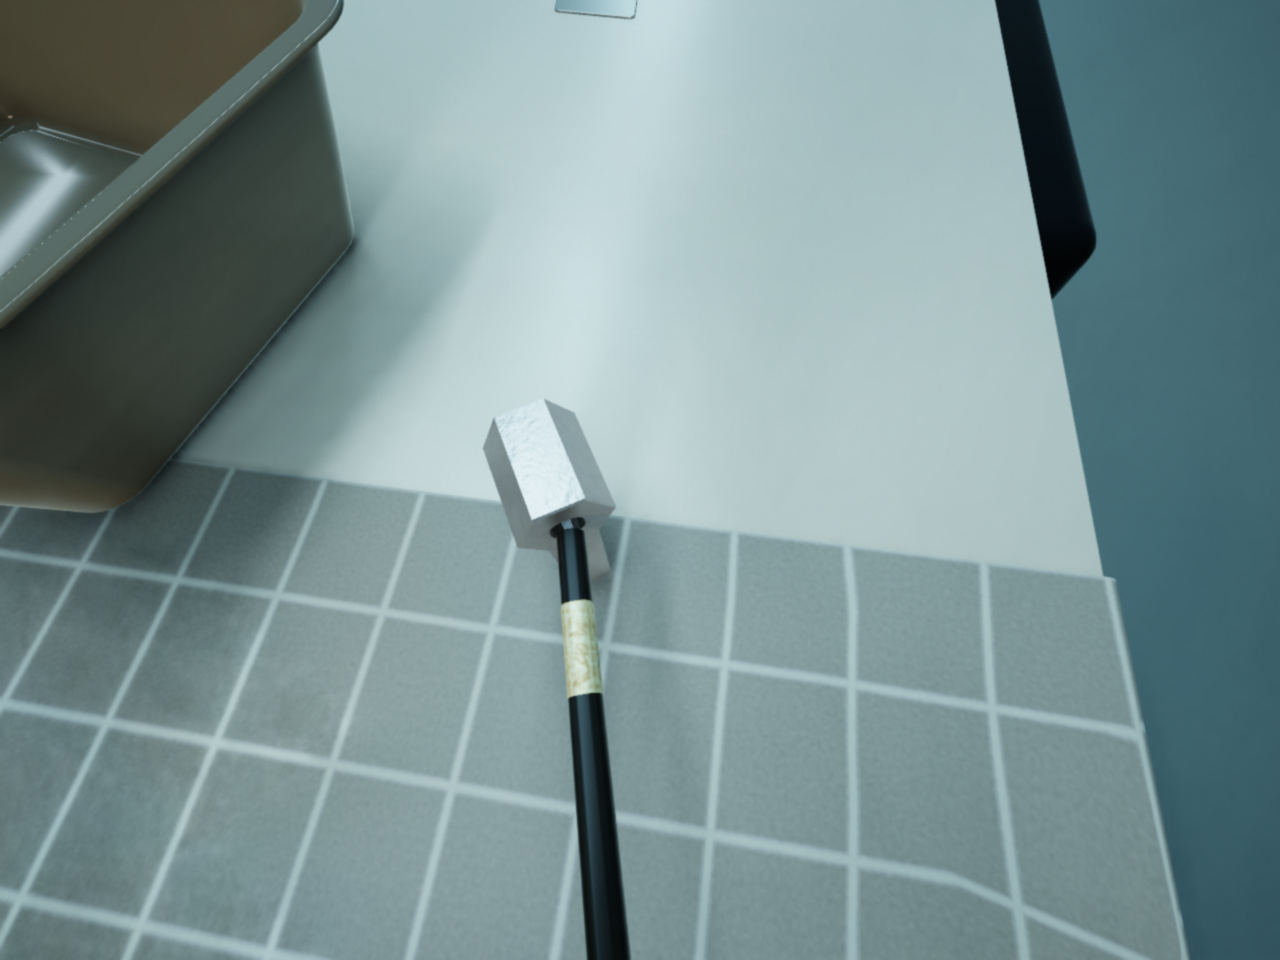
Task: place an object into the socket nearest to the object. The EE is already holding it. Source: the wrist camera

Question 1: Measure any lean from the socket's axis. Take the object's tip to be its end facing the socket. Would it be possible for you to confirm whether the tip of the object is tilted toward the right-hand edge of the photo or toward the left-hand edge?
It is tilted toward the right-hand edge.
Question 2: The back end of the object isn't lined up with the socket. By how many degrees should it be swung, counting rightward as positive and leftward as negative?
+15°
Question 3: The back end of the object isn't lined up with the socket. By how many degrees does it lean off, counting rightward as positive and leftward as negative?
-15°
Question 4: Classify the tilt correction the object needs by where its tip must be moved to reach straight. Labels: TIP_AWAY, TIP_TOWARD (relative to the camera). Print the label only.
TIP_TOWARD
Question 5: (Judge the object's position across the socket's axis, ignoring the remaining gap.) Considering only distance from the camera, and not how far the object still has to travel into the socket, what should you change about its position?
Move it farther from the camera
